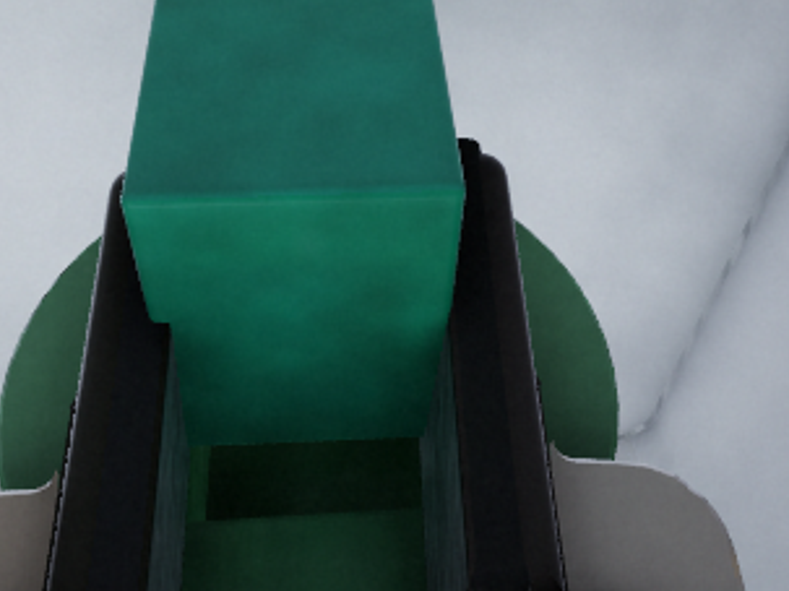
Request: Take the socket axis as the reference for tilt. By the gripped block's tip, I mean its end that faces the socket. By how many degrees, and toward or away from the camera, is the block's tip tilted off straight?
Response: 2 degrees, away from the camera.
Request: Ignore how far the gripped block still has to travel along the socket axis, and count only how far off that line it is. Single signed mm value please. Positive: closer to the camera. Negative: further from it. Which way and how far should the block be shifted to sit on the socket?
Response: 1
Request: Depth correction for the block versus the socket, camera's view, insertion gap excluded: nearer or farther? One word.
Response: nearer
